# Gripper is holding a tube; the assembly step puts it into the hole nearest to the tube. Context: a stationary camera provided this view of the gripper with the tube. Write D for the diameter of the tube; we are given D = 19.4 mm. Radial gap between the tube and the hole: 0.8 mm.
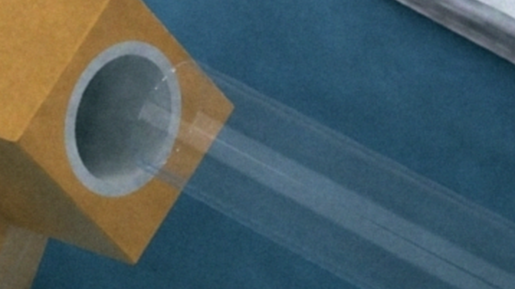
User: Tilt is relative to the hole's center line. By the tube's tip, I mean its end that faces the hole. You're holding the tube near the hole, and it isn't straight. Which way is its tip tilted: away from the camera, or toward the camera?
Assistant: toward
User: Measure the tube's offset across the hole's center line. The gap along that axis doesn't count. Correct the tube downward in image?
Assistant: Yes
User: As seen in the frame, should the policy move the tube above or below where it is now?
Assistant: Below
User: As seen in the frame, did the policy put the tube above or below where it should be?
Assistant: Above
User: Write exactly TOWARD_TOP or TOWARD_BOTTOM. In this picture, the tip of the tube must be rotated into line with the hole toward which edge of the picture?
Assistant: TOWARD_BOTTOM
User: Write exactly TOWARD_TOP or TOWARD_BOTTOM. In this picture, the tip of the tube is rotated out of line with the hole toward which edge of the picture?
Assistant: TOWARD_TOP
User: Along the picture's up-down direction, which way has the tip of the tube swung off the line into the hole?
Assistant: Upward
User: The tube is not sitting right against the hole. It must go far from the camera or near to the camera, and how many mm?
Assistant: Near to the camera, by 3.3 mm.
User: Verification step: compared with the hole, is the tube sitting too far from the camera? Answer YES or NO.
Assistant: YES
